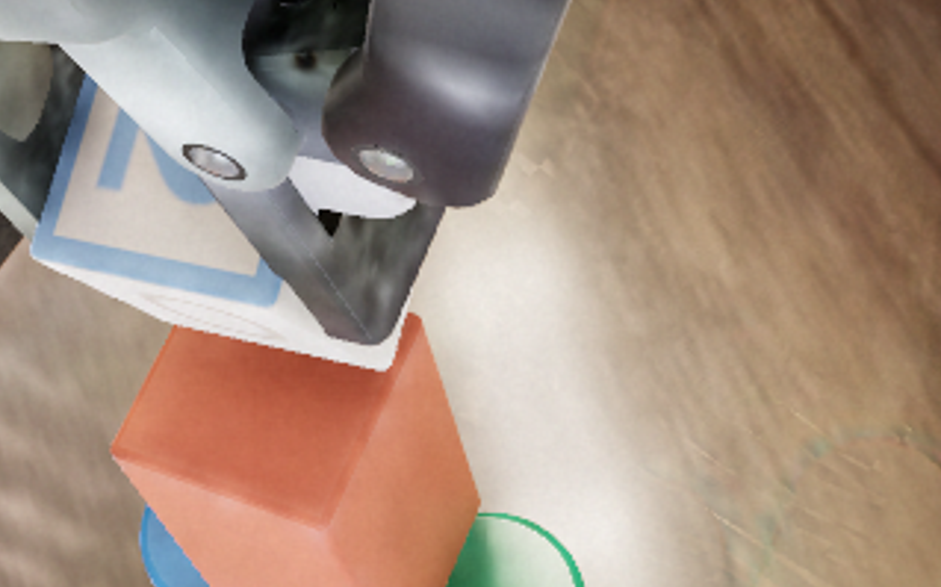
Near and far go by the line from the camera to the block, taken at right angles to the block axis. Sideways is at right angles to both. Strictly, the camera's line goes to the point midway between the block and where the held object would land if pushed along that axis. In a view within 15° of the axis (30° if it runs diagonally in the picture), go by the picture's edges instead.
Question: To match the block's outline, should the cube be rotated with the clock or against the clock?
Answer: with

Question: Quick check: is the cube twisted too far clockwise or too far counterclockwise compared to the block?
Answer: counterclockwise

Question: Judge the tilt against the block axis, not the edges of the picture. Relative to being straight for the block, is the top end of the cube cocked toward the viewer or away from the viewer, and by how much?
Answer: Toward the viewer, 7°

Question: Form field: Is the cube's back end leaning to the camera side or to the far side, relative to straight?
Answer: The back end leans 7° to the camera side.

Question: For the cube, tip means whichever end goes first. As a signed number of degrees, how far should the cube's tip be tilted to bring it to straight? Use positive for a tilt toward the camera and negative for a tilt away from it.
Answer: +7°

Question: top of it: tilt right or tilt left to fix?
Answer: right

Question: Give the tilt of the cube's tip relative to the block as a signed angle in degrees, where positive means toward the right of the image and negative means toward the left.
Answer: +17°

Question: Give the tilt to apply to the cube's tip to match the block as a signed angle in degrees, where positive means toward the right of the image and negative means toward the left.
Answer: -17°

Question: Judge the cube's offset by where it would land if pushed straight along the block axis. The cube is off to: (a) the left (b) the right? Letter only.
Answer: b

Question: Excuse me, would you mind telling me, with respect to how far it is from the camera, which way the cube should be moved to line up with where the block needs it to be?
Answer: Nearer the camera
